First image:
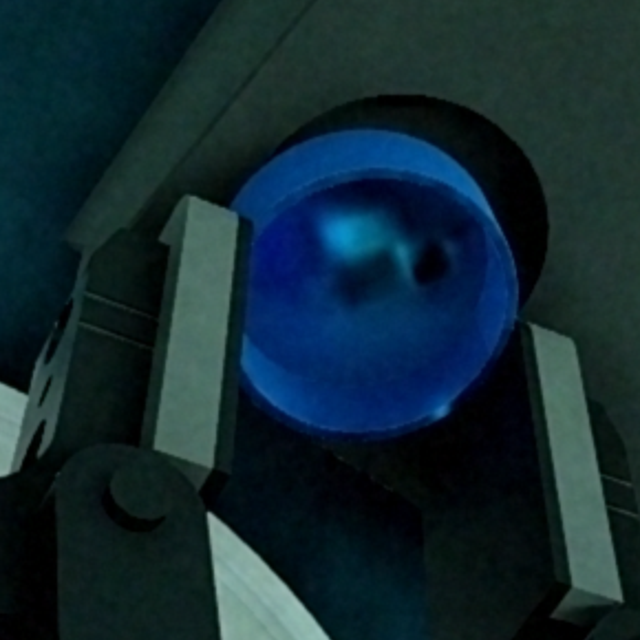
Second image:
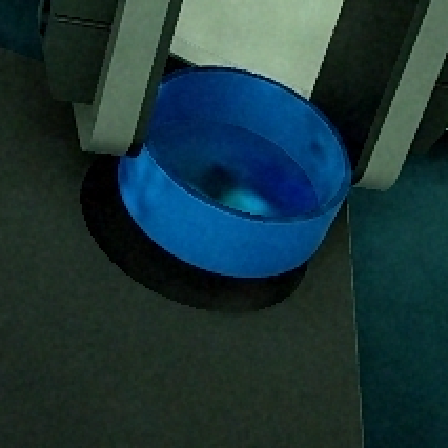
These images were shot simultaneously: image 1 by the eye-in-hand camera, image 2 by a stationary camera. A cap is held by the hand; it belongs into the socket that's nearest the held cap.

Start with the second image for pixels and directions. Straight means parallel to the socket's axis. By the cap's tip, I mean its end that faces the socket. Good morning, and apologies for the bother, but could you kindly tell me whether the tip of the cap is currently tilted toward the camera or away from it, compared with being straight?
Away

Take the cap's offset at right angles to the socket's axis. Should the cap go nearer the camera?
Yes

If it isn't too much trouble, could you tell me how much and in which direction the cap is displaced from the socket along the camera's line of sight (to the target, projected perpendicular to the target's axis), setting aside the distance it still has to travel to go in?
4.3 mm away from the camera

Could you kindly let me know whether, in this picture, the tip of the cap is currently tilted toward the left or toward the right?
The tip is tilted toward the right.

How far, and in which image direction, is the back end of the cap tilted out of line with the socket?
2° to the left

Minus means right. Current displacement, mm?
-1.6 mm

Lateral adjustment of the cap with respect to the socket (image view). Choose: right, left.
Left

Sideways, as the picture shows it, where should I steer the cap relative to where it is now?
Further left
